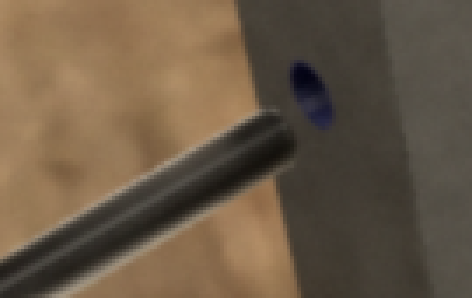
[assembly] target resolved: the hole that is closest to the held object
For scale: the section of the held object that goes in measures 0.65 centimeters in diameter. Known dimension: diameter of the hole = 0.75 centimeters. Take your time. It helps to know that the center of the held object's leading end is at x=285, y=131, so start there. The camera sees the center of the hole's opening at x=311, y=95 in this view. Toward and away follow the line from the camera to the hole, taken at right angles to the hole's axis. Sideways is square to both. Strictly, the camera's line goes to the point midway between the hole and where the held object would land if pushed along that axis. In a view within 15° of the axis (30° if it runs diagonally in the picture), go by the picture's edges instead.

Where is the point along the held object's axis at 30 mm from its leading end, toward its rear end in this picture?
x=25, y=283
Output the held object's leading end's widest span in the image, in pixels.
64 px
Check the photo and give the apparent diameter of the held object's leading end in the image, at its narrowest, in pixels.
15 px
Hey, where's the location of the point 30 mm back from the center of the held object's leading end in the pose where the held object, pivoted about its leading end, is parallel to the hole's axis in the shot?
x=25, y=265
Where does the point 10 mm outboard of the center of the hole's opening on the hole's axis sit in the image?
x=236, y=132
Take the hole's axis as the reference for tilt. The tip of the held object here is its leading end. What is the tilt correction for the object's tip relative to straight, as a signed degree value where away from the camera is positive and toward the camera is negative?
+11°
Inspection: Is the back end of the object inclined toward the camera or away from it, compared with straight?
The back end is inclined 11° away from the camera.
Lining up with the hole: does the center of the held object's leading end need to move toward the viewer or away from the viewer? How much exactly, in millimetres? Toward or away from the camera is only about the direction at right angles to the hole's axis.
away, 6.9 mm
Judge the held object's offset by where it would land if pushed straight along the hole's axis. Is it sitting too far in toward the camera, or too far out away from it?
Too far in toward the camera
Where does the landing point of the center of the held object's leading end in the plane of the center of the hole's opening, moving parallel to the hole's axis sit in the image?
x=345, y=101
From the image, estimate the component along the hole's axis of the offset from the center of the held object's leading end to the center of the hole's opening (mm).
7.9 mm
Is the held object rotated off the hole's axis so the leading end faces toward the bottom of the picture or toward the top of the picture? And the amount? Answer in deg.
up, 3°
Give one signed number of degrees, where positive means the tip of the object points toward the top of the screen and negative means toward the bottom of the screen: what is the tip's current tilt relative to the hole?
3
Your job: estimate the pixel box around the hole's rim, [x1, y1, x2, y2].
[291, 63, 331, 126]
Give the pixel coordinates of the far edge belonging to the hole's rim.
x=298, y=101
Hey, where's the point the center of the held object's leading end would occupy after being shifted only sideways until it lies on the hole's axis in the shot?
x=252, y=124
